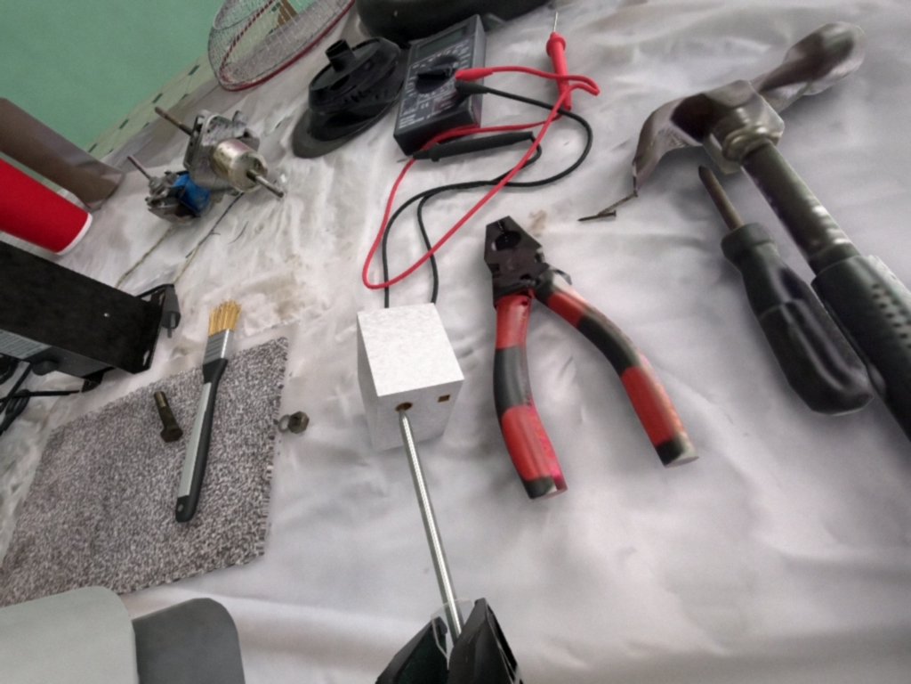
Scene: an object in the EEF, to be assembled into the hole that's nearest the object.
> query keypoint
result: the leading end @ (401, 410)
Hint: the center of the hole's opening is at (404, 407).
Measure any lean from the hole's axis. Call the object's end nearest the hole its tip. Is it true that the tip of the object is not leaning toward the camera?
Yes

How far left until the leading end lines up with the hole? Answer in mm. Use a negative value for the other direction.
-1.6

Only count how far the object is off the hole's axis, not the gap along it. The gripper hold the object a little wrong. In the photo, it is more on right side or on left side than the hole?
Left side

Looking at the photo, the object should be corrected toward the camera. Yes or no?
No

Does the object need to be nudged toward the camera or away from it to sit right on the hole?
Away from it

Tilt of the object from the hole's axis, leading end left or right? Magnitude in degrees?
right, 1°

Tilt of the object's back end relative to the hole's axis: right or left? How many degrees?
left, 1°

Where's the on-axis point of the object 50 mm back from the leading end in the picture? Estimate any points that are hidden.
(430, 524)

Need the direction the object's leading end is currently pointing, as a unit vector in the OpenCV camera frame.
[-0.30, -0.73, 0.61]

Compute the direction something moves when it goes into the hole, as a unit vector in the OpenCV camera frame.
[-0.32, -0.78, 0.54]

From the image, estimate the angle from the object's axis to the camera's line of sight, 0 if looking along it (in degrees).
60°

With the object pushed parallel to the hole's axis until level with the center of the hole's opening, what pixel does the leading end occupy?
(399, 405)

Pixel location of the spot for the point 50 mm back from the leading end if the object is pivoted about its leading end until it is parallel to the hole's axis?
(434, 526)
